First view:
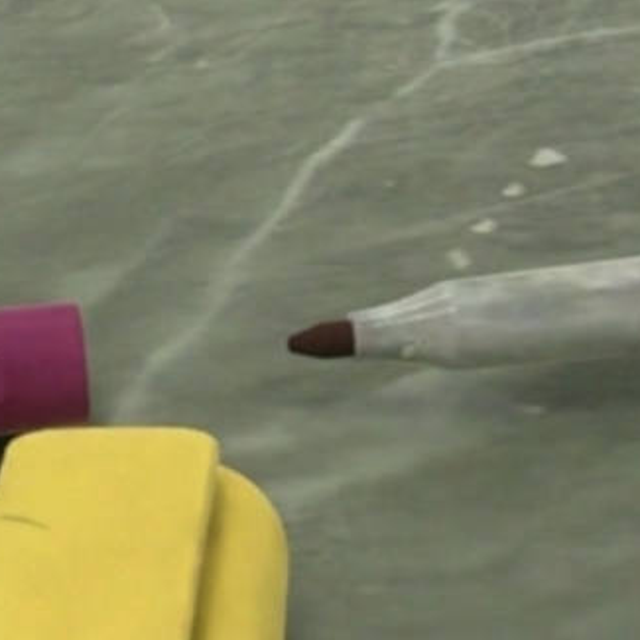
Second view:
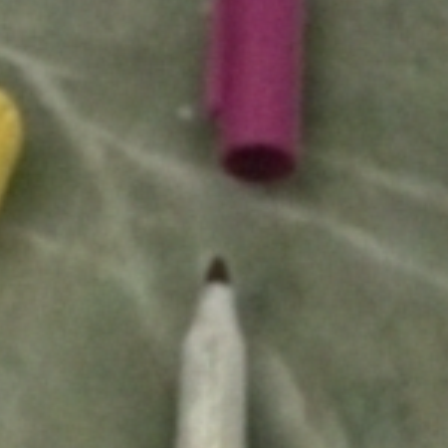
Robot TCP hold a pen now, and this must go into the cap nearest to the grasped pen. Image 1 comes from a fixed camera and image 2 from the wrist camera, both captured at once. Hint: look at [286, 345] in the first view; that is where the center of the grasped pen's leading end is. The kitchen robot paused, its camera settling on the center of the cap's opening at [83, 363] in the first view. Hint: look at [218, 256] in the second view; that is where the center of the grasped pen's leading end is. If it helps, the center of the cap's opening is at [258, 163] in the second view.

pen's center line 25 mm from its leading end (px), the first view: [576, 312]
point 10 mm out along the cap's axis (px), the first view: [196, 351]
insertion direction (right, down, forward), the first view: [-1.00, 0.10, -0.01]
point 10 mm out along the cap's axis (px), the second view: [256, 220]
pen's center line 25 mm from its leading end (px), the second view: [211, 421]
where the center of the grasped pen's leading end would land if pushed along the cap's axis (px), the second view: [222, 155]
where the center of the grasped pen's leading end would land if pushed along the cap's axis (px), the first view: [86, 365]
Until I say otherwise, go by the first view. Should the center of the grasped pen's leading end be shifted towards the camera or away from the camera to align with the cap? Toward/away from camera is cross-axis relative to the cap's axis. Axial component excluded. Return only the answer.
away
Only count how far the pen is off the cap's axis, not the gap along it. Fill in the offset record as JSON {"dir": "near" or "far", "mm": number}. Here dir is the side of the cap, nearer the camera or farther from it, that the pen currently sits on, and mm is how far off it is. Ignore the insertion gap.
{"dir": "near", "mm": 5.2}
